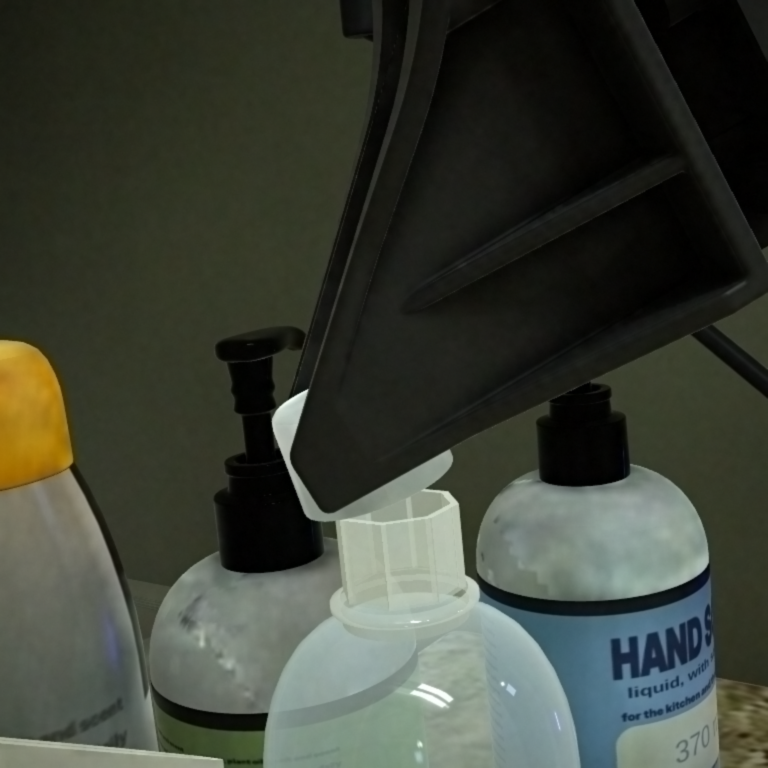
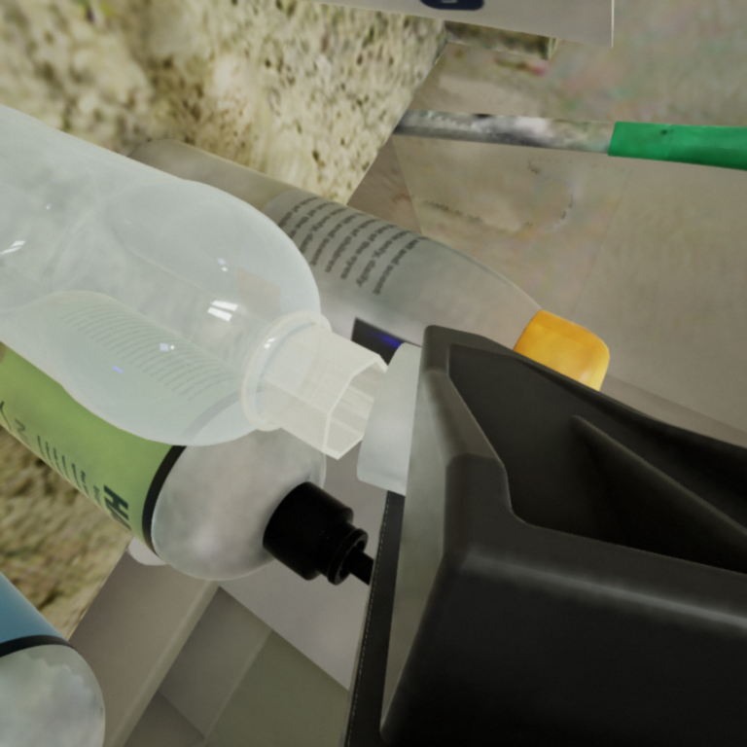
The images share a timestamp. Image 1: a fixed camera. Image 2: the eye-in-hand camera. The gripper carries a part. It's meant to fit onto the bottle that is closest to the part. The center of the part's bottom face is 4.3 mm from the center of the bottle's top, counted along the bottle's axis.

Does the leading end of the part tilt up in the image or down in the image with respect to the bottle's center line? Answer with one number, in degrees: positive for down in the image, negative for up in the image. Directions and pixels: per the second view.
9
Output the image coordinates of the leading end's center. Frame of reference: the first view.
[379, 485]
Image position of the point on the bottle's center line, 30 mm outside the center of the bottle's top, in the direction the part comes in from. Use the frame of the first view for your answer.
[379, 344]
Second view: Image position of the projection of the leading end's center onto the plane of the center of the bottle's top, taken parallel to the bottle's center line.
[365, 401]
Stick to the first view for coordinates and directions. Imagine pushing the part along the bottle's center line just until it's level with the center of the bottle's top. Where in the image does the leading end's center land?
[381, 507]
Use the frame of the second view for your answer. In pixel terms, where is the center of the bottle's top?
[358, 408]
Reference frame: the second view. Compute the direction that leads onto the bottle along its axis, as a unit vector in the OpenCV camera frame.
[-0.82, -0.41, 0.39]
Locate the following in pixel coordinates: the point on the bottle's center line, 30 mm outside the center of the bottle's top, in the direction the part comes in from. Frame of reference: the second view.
[493, 482]
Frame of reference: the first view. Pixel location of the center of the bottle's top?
[395, 505]
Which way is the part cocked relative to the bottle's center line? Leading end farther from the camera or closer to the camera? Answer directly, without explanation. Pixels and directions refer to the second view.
Closer
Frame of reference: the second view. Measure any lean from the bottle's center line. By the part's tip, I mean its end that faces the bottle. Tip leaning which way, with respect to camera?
Toward the camera.
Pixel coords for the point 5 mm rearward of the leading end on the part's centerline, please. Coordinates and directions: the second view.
[406, 418]
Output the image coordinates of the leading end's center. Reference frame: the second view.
[382, 410]
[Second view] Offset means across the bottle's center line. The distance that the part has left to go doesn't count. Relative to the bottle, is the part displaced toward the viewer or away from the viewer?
Away from the viewer
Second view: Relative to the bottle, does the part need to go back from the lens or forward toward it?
Forward toward the lens, 2 mm.
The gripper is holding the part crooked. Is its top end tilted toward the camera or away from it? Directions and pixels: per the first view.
toward
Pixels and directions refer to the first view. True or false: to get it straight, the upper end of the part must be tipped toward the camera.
False
